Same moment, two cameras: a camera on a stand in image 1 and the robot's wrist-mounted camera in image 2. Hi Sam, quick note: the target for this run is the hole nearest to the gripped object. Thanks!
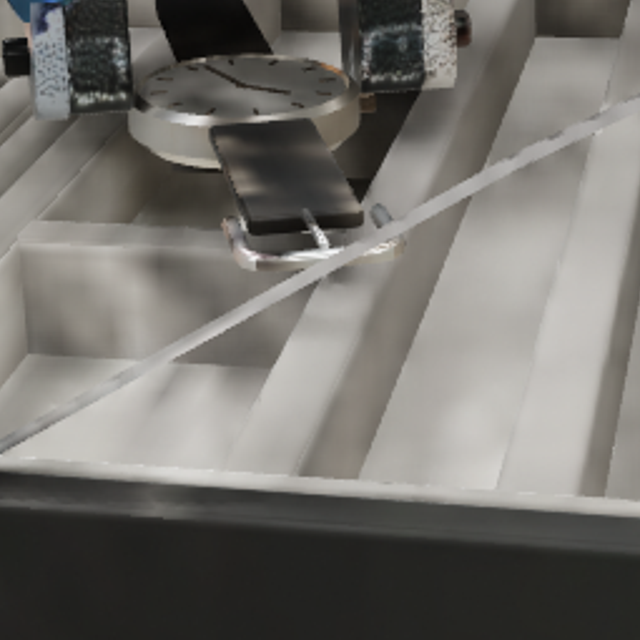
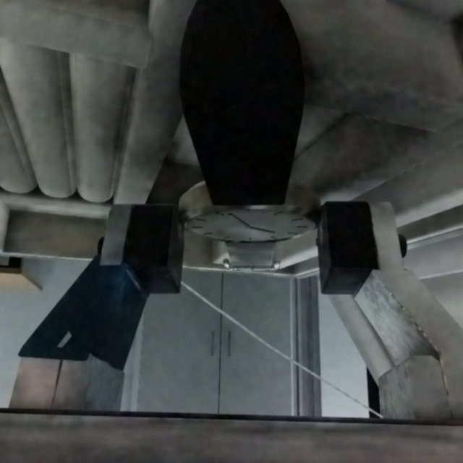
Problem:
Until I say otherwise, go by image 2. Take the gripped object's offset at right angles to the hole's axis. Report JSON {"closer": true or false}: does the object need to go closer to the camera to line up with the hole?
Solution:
{"closer": true}
